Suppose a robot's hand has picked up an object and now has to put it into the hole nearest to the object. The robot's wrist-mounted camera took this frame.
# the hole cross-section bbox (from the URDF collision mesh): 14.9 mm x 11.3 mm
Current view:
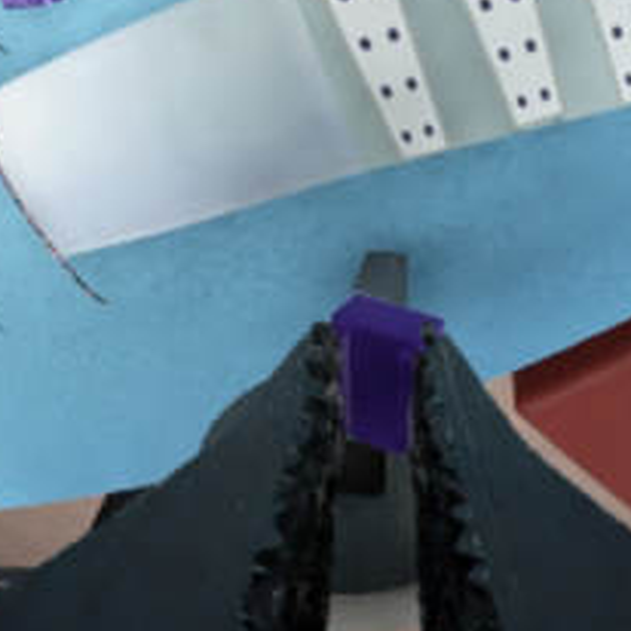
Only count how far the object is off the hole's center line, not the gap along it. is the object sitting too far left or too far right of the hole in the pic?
too far right
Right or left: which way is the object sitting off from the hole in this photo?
right
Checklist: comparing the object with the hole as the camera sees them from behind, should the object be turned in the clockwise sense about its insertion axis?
No
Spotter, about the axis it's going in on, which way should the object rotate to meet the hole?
Counterclockwise
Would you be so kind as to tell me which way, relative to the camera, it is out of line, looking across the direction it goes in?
Toward the camera
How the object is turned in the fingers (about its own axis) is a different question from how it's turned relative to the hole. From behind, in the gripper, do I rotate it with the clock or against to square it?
against
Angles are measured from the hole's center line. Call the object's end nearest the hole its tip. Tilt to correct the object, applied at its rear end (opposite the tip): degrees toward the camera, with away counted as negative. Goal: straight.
5.4°
